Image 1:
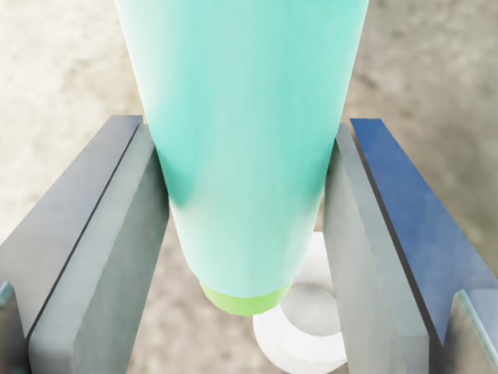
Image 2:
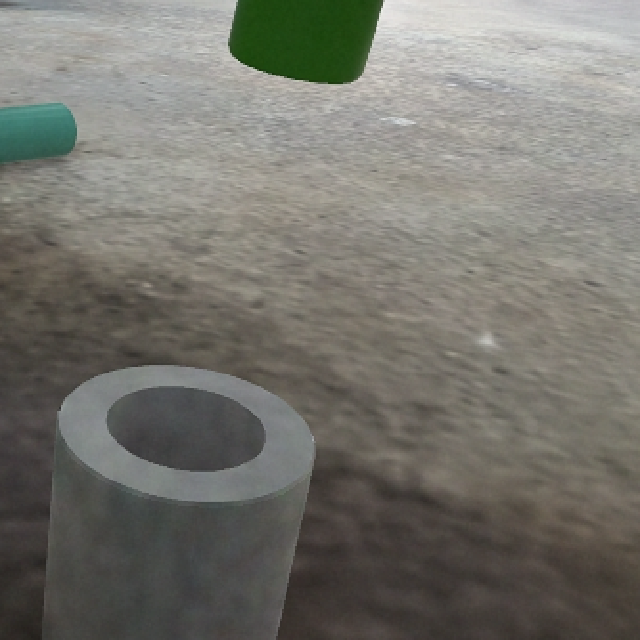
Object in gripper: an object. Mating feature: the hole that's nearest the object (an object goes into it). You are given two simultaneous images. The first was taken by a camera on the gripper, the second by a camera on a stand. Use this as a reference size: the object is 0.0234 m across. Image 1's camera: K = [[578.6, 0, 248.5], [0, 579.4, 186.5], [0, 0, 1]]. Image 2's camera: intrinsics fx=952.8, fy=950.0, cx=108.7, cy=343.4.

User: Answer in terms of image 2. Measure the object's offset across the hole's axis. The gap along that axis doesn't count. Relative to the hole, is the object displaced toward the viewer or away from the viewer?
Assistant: Away from the viewer
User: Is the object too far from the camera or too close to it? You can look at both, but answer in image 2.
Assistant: Too far from the camera, by 20.6 mm.
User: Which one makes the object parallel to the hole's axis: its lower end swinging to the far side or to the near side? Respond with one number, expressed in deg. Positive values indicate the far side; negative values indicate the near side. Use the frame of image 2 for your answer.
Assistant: -3
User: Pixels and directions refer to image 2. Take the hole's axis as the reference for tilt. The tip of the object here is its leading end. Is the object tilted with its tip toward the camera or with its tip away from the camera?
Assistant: It's tilted 3° with its tip away from the camera.
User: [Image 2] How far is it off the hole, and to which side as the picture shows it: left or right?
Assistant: 7.6 mm to the right
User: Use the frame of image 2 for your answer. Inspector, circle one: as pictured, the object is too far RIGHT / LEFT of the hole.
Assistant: Right
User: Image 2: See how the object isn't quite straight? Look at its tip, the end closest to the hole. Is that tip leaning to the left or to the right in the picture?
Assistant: Left
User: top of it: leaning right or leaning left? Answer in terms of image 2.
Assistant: right
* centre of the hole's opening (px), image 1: (319, 294)
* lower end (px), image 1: (246, 270)
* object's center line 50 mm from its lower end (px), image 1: (244, 141)
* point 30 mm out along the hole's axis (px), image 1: (332, 269)
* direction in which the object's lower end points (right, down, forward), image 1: [0.00, 0.47, 0.88]
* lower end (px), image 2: (294, 63)
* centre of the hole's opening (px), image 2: (186, 425)
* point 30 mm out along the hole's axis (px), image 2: (211, 239)
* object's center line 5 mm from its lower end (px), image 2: (302, 28)
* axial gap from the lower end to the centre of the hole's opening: 51.1 mm
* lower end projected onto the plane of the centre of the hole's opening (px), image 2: (243, 371)
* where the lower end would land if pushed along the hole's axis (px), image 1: (247, 314)
